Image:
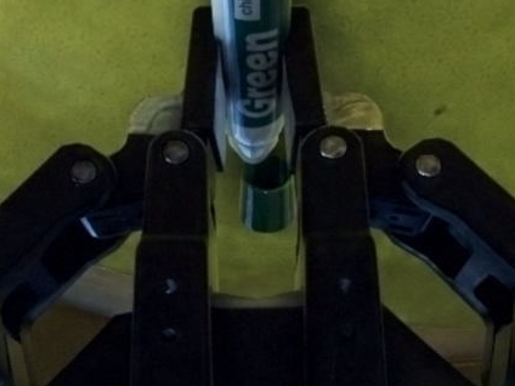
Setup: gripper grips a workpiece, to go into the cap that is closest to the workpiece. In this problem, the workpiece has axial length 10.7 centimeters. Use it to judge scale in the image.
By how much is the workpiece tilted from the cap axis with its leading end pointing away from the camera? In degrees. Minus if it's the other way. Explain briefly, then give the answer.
If it were straight, the workpiece would be seen about 41° from end-on
It's seen about 31° from end-on
Its back end leans 41 - 31 = 10° nearer to the camera, so its leading end points further from the camera
So: +10

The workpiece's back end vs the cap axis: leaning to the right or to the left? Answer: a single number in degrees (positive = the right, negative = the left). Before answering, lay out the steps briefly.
Leading end at (253, 152)
50 mm back along its center line: (252, 48)
If it were straight, that would be at (249, 26)
The difference has a component of 2.5 px to the right
At about 4.03 px/mm, that's 2.5 / 4.03 = 0.6 mm
Its back end leans asin(0.6 / 50) = 1° that way, so its leading end points to the left
So: +1

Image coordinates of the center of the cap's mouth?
(267, 172)

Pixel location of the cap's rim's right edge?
(290, 171)

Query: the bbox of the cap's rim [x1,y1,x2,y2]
[243, 155, 290, 189]

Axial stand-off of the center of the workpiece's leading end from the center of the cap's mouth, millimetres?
10.0 mm

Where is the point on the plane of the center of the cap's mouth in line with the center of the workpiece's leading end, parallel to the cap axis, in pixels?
(254, 172)

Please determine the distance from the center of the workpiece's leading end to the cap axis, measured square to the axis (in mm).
4.1
